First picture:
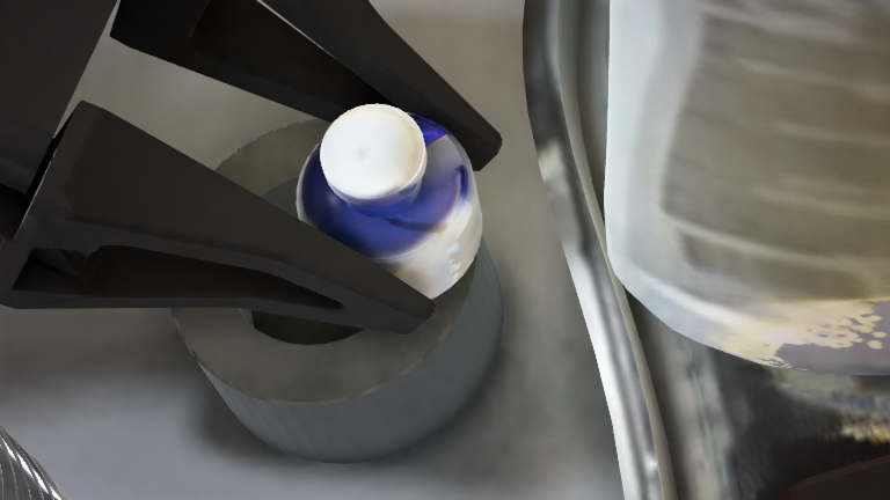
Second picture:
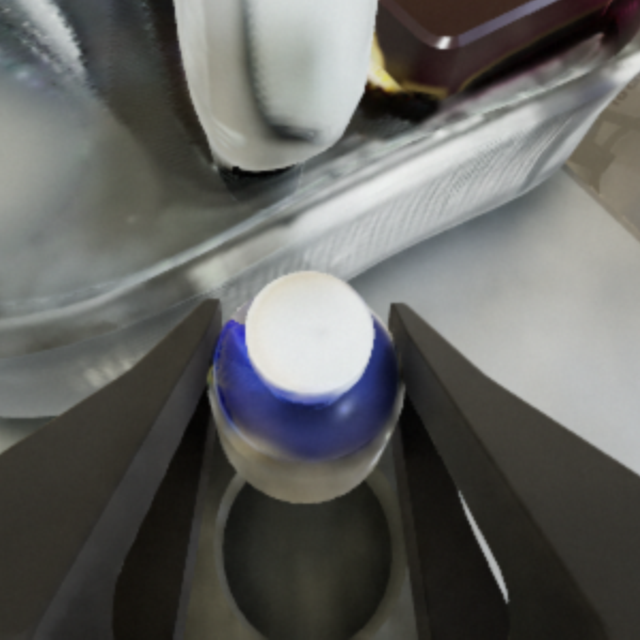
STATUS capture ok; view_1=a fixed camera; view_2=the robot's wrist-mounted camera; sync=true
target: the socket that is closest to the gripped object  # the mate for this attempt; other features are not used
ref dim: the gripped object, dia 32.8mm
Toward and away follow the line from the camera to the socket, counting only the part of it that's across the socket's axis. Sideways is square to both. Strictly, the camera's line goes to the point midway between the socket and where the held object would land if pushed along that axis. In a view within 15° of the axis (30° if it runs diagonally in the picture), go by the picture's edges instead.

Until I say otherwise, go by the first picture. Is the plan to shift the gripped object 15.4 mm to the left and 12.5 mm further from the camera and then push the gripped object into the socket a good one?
Not yet. Swing the gripped object's top 3° to the left and 4° further from the camera, pivoting on its leading end. Then make that move, and push it straight in.
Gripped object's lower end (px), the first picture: (395, 228)
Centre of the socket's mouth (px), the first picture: (319, 256)
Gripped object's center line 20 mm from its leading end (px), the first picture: (380, 183)
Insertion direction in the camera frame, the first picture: [0.19, 0.42, 0.89]
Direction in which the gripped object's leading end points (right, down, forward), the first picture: [0.12, 0.39, 0.91]
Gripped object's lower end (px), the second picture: (303, 405)
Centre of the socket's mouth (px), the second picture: (311, 537)
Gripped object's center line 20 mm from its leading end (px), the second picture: (308, 364)
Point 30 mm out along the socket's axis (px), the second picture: (318, 522)
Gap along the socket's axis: 19.6 mm
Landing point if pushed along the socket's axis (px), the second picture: (300, 429)
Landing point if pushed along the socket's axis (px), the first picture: (416, 271)
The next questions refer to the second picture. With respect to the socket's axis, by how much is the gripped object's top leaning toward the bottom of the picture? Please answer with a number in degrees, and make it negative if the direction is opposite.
-4
